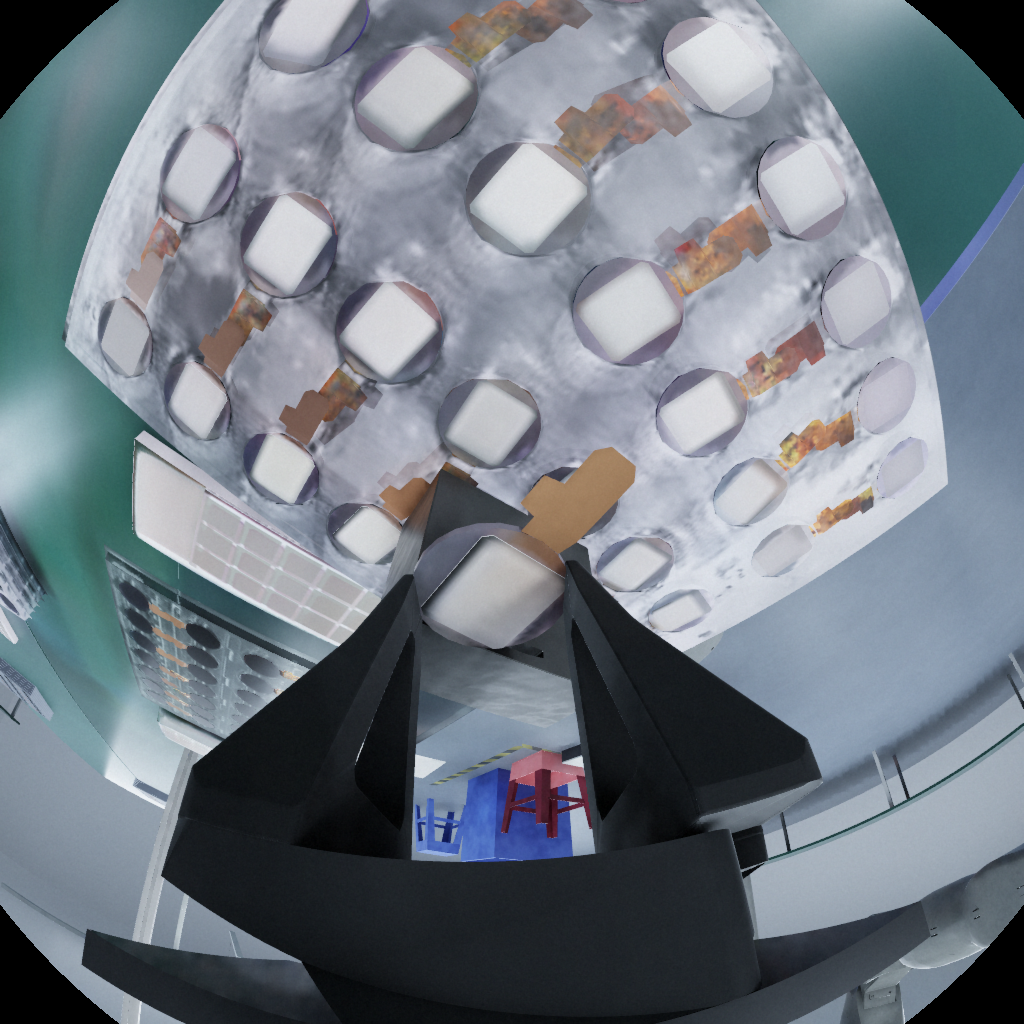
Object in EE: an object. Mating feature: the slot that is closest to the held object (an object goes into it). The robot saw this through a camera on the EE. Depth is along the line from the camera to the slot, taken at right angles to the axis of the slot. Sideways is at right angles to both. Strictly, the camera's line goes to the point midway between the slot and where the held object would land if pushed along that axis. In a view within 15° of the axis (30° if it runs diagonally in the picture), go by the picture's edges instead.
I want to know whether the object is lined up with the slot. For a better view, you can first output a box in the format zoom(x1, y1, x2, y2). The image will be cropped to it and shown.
zoom(180, 390, 670, 880)
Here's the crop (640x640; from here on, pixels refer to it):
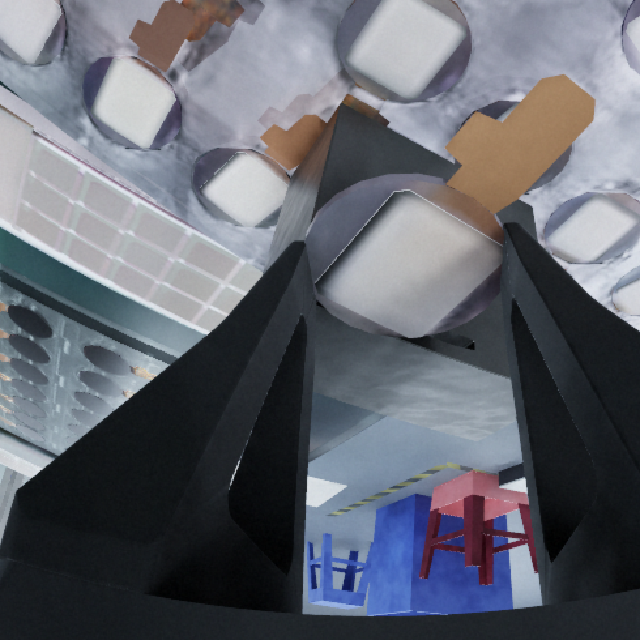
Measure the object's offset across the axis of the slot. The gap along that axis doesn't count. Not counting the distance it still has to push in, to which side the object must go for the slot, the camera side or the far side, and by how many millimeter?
To the far side, 19.7 mm.
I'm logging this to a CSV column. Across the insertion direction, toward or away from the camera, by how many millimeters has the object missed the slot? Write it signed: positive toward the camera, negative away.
19.7
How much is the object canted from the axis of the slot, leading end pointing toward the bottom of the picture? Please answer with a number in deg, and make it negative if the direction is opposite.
3
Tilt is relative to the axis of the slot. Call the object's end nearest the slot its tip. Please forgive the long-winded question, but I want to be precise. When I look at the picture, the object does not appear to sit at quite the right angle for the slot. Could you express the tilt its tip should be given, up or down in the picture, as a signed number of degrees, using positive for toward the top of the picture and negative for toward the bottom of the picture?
+3°
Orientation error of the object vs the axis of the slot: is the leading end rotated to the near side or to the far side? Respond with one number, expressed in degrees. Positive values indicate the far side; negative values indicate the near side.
-7
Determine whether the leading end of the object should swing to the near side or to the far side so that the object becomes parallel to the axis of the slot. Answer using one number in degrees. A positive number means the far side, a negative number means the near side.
7
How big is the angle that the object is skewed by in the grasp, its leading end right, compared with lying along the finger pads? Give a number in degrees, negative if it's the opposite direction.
-36
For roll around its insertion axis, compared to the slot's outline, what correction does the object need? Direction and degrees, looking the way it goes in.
Counterclockwise 2°
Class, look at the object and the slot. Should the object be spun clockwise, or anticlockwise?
anticlockwise
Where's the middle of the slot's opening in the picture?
(407, 321)
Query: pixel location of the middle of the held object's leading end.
(353, 323)
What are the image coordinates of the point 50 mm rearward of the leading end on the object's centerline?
(498, 164)
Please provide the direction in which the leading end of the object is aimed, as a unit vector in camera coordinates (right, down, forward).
[-0.58, 0.70, 0.41]
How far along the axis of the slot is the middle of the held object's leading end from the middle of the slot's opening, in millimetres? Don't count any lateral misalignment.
6.7 mm
